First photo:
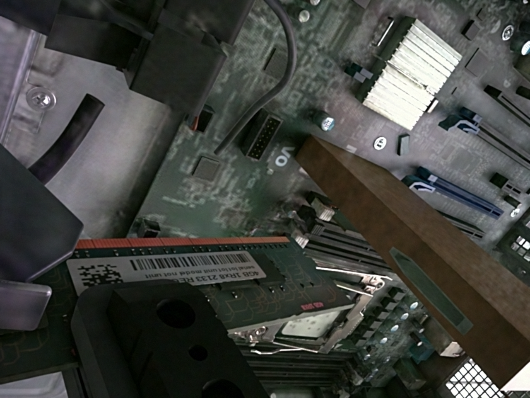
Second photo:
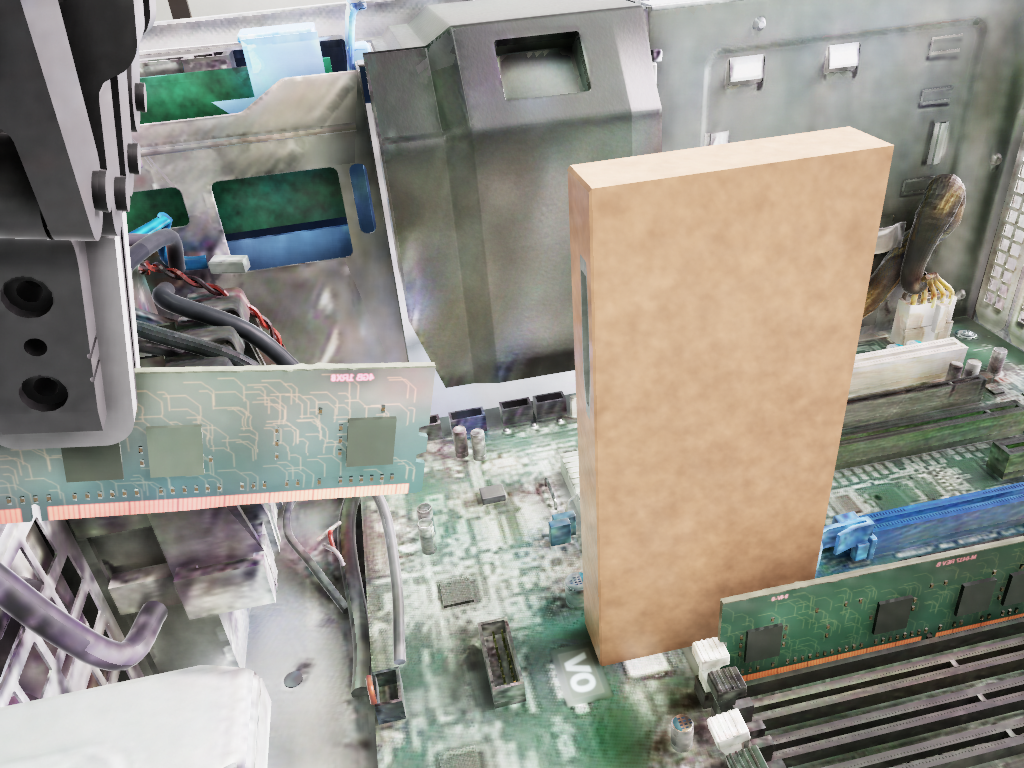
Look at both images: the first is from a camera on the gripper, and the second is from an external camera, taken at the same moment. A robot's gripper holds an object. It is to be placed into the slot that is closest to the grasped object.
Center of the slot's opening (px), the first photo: (425, 285)
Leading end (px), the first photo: (319, 269)
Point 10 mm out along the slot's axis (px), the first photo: (407, 281)
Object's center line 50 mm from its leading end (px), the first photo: (176, 284)
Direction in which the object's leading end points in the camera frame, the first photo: [0.74, 0.05, 0.67]
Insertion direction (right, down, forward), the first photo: [0.80, 0.25, 0.55]
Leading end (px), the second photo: (427, 430)
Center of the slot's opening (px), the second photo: (585, 342)
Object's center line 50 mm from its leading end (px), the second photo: (161, 442)
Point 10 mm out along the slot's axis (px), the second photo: (540, 350)
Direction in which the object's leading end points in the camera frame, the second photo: [0.94, -0.03, 0.33]
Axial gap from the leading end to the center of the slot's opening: 36.3 mm
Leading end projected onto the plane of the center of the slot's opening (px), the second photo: (598, 399)
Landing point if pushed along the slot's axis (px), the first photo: (393, 285)

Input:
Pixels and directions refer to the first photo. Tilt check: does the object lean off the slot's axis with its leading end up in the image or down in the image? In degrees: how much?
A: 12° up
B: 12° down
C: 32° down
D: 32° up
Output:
A

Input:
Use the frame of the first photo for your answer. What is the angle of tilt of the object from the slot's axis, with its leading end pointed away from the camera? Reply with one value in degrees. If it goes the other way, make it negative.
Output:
8

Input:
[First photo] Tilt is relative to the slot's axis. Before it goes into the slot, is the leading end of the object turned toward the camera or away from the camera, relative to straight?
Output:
away

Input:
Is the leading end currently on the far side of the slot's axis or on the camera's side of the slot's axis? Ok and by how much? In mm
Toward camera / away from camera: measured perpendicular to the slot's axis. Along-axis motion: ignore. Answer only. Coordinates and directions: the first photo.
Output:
Far side, 12.4 mm

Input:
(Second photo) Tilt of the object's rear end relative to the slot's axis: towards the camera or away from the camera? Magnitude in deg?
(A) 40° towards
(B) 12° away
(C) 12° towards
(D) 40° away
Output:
C

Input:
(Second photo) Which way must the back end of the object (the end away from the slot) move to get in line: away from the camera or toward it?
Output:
Away from the camera
